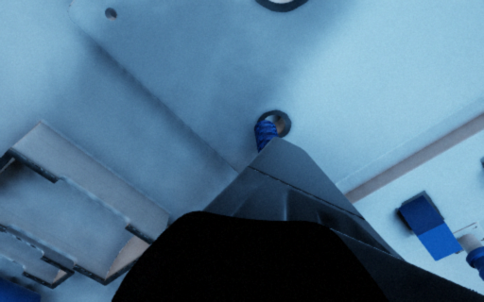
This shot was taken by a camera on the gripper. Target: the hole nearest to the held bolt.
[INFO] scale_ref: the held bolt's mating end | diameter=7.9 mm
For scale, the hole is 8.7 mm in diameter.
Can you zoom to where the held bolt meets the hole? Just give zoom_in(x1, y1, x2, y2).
zoom_in(210, 80, 310, 180)
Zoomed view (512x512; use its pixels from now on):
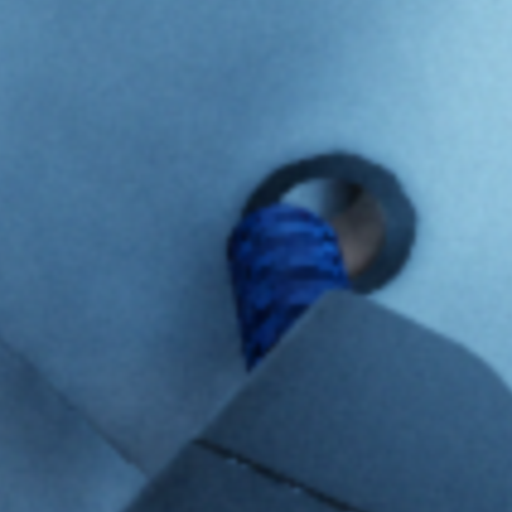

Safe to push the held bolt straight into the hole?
No. Swing the held bolt's back end 9° toward the camera, pivoting on its leading end. Shift the held bolt 3 mm right. Then slide it straight in.
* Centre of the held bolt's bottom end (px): (282, 248)
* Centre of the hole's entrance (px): (325, 233)
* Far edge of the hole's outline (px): (337, 285)
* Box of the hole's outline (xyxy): [264, 178, 387, 287]
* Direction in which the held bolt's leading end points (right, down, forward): [-0.07, -0.65, 0.75]

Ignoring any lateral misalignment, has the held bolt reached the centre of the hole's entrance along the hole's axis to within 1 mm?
Yes
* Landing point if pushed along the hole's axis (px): (280, 242)
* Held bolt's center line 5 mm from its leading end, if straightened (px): (289, 282)
